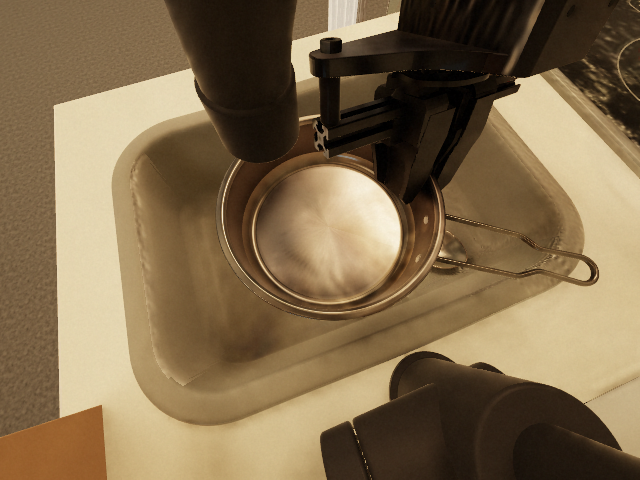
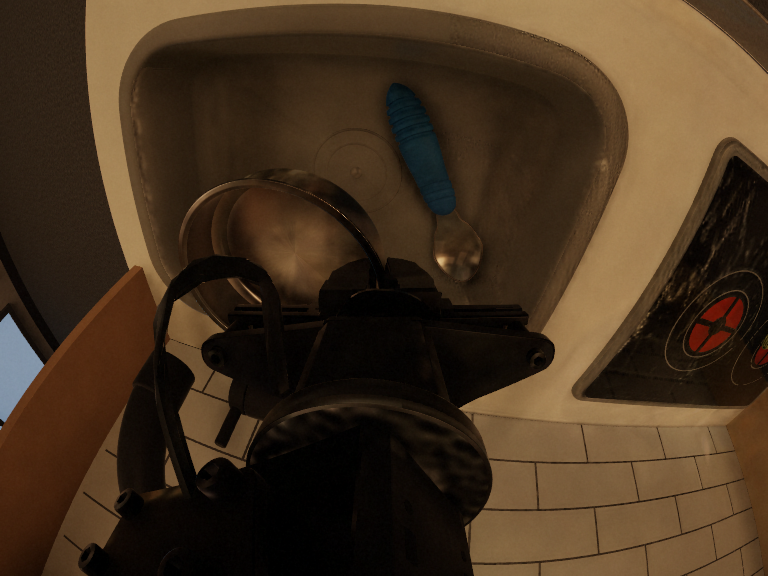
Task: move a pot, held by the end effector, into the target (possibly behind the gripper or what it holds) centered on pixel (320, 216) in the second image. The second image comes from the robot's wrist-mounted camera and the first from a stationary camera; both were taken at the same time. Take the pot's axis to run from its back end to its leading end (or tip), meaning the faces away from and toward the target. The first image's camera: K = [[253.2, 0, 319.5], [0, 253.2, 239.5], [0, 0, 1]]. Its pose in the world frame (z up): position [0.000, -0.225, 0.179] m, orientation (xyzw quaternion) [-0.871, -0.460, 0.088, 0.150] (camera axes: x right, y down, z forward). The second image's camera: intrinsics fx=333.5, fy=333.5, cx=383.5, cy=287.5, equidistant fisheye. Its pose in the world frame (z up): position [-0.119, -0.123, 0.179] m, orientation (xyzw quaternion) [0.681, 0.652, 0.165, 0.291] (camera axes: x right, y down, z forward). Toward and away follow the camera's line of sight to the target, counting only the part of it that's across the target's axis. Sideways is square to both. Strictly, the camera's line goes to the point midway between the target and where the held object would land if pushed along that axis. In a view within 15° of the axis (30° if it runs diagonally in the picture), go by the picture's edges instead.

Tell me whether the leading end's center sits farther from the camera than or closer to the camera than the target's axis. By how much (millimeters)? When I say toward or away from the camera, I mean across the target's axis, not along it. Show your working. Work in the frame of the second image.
The second image: leading end at [295, 252], target at [320, 216]
The first image: leading end at [328, 227], target at [334, 189]
Let g be the gap along the axis, d the offset away from the second image's camera, and s the offset to the right in the second image
s ≈ -0.2 mm
In the second image it looks 20.9 mm out along the axis: 0.54 g + 0.84 d = 20.9
In the first image it looks -19.7 mm out along the axis: 0.52 g - 0.85 d - 0.06 s = -19.7
Solving: g = 1.3 mm, d = 24.0 mm
Final answer: 24.0 mm farther
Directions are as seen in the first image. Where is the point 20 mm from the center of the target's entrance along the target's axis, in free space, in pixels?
[335, 168]
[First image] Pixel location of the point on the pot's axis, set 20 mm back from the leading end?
[329, 210]
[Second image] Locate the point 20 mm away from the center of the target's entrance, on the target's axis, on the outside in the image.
[305, 238]
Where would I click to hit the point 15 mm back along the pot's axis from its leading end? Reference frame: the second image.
[284, 270]
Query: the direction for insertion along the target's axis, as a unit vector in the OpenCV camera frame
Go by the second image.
[0.15, -0.61, 0.78]
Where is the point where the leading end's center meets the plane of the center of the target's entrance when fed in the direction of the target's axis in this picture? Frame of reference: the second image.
[296, 250]
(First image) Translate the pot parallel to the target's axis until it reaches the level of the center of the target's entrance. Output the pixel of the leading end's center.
[328, 228]
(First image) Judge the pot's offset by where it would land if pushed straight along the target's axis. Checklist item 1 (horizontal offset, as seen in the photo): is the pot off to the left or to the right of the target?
Left
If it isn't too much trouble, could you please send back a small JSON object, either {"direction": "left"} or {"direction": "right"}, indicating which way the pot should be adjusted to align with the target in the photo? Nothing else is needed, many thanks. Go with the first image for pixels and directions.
{"direction": "right"}
